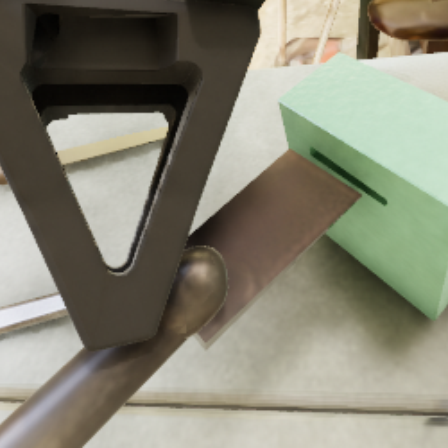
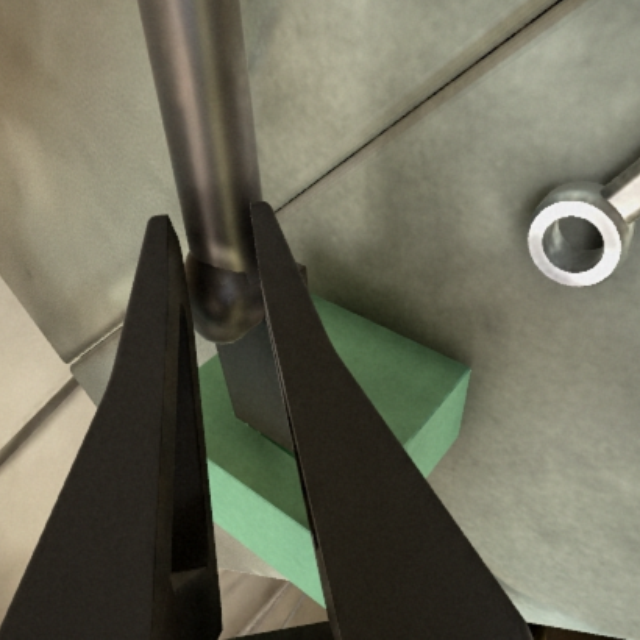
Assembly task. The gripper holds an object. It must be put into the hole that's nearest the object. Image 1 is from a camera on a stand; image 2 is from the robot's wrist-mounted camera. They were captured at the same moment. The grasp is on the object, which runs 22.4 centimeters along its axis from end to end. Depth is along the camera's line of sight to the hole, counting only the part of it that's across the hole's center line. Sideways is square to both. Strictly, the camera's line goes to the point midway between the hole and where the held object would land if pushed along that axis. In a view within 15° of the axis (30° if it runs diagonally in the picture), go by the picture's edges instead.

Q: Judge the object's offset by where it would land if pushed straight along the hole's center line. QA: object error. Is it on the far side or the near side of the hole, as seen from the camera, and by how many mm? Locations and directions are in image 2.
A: Near side, 6 mm
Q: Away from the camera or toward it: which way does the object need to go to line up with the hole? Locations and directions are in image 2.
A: away
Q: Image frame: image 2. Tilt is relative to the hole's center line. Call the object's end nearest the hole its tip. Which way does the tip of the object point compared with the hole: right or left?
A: Right
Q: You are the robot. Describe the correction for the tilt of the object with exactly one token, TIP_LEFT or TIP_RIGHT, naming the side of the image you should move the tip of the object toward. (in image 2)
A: TIP_LEFT
